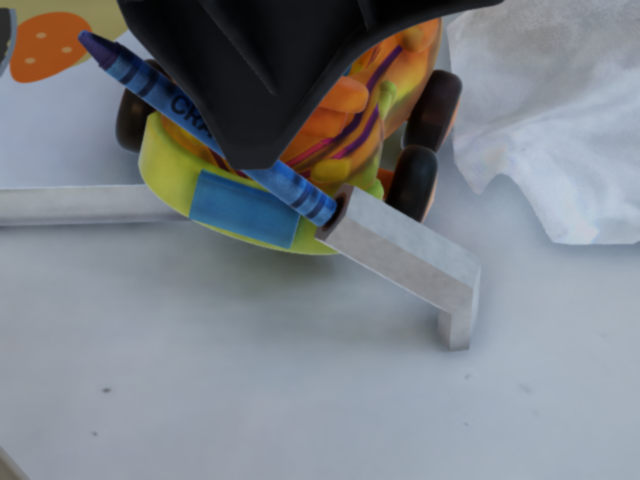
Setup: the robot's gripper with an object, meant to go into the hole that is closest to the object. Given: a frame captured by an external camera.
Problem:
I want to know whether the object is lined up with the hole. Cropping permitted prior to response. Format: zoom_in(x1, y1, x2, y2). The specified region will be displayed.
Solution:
zoom_in(240, 140, 370, 270)
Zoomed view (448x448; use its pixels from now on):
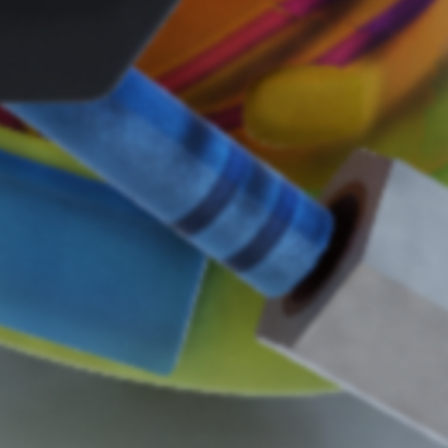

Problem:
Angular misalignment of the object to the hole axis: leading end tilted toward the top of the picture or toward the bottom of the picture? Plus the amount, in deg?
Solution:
6° down

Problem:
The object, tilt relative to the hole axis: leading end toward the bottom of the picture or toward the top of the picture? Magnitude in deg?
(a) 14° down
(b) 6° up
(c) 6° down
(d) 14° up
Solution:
c

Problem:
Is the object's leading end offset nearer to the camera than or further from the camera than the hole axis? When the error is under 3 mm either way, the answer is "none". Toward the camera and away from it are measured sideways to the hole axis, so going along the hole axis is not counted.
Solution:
none

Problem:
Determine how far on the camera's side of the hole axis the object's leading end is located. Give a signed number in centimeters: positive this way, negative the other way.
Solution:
+0.05

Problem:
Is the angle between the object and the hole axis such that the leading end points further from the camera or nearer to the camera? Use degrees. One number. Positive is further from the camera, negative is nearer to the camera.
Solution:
+4

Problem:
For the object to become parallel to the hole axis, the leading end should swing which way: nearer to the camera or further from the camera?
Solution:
nearer

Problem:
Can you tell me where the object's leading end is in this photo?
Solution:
(300,255)

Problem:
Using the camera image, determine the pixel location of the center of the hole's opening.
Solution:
(323,248)

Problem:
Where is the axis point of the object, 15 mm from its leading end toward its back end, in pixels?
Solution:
(161,154)

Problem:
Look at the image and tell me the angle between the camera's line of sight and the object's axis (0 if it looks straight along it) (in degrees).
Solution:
68

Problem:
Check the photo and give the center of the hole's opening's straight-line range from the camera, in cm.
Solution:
56.2 cm

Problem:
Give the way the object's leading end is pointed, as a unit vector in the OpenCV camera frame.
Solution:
[0.75, 0.54, 0.38]

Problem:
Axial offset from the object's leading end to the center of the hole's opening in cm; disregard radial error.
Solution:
0.16 cm

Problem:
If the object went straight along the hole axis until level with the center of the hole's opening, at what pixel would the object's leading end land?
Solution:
(316,264)
